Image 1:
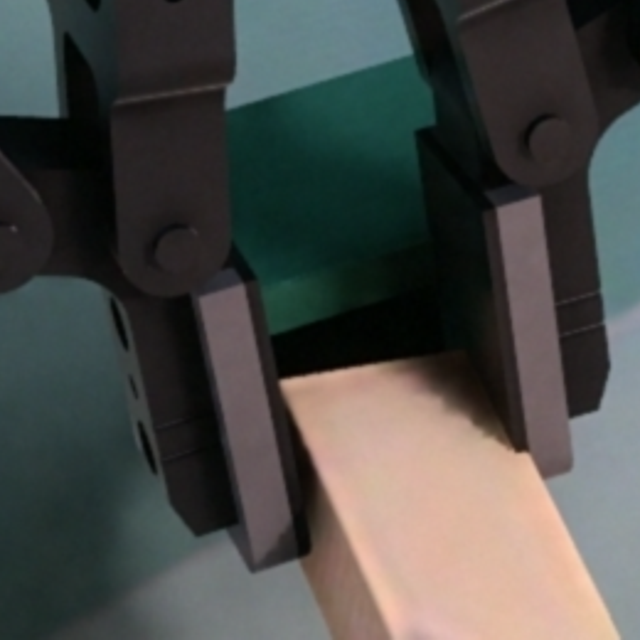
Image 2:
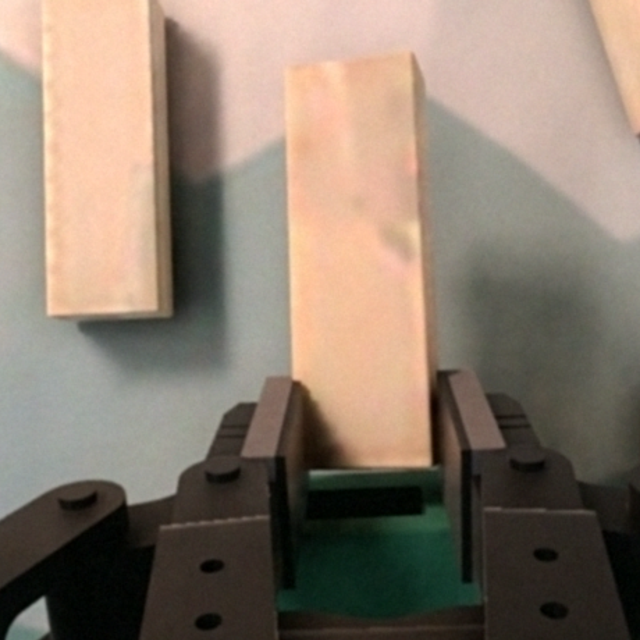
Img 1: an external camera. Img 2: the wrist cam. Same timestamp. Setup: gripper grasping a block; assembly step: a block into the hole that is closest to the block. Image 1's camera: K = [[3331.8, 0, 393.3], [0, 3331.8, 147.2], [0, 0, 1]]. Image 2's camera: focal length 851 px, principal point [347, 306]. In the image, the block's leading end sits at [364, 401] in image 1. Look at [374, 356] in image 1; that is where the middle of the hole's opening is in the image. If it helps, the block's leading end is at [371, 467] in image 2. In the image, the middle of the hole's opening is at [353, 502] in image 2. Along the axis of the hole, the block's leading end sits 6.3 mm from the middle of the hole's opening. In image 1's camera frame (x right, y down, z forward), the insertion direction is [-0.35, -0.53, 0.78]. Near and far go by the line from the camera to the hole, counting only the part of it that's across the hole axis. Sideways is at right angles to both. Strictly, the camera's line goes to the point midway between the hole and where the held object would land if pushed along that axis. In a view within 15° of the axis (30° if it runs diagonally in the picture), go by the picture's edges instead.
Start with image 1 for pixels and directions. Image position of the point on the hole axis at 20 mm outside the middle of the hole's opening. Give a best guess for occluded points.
[436, 461]
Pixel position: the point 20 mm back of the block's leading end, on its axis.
[428, 539]
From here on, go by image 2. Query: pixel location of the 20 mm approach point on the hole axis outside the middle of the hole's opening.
[348, 394]
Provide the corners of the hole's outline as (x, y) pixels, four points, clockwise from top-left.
[285, 491], [420, 485], [427, 515], [278, 521]
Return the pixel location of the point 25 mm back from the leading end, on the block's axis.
[366, 330]
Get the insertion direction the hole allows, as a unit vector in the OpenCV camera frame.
[0.04, 0.99, 0.12]
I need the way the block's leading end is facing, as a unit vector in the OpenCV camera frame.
[0.04, 0.99, -0.13]
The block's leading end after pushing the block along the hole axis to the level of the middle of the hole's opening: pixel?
[372, 500]
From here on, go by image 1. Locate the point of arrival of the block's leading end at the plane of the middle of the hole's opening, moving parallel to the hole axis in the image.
[346, 369]
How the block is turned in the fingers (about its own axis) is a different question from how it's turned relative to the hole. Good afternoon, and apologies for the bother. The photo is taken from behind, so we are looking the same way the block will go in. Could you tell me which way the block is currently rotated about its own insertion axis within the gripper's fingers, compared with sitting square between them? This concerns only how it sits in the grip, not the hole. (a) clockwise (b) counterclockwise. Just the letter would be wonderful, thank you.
a
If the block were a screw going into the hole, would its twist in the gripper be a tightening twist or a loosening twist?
It would be a tightening twist of 12 degrees.
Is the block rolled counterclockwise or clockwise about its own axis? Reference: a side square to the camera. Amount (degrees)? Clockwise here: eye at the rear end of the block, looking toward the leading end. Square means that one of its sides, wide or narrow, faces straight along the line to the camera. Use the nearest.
26 deg clockwise
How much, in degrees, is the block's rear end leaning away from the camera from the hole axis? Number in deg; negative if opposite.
14
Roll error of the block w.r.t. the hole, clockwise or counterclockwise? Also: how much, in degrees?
13 deg clockwise
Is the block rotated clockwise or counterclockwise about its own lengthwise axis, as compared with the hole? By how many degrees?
13 deg clockwise
